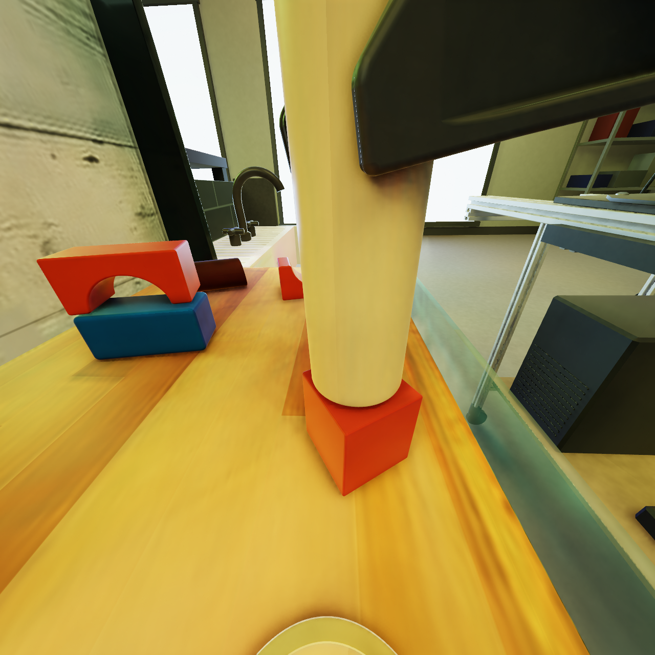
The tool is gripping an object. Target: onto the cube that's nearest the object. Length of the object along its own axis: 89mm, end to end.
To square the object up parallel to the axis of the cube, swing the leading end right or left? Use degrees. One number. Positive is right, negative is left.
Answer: -1
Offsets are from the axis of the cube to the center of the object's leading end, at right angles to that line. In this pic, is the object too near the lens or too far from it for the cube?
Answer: Too far
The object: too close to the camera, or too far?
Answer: Too far
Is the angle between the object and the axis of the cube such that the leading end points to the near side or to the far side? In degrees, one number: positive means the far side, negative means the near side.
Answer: 1
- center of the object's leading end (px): [355, 373]
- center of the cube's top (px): [358, 382]
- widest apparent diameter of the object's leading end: 89 px
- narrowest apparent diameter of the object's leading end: 61 px
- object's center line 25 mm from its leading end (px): [357, 305]
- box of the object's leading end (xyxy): [312, 348, 400, 408]
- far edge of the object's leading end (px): [357, 348]
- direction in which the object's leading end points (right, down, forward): [0.04, 0.86, 0.52]
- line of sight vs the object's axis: 48°
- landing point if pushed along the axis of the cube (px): [355, 378]
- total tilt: 2°
